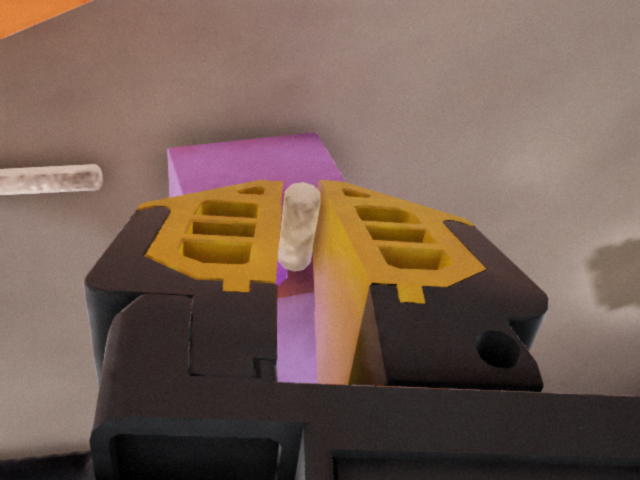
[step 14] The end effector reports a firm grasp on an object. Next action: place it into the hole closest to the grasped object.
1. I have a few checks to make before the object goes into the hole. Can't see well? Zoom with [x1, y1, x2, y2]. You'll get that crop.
[210, 120, 410, 320]
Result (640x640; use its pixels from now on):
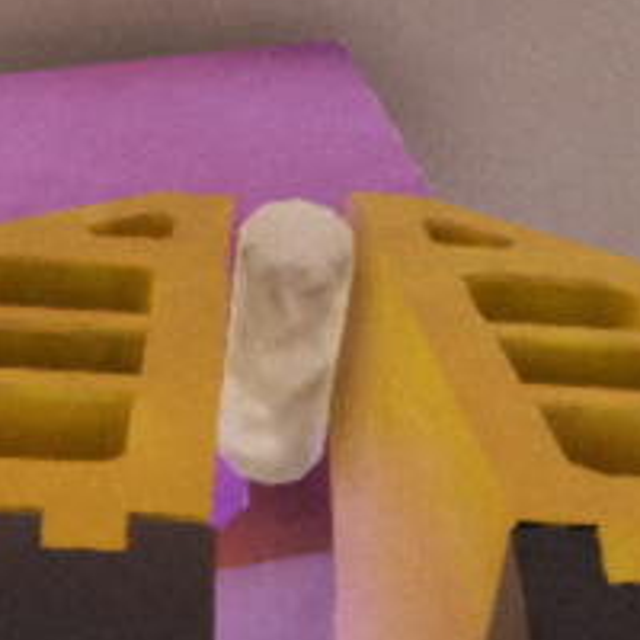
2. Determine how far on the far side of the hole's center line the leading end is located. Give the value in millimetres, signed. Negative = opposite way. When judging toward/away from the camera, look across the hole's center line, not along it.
-0.5
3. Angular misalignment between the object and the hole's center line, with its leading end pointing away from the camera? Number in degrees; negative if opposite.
8
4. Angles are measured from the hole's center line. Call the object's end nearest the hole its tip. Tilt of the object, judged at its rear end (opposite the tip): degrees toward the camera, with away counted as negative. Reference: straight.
8°
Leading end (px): (268, 450)
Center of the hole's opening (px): (167, 481)
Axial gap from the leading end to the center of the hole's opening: 4.4 mm
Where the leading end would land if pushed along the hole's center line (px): (264, 493)
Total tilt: 8 deg
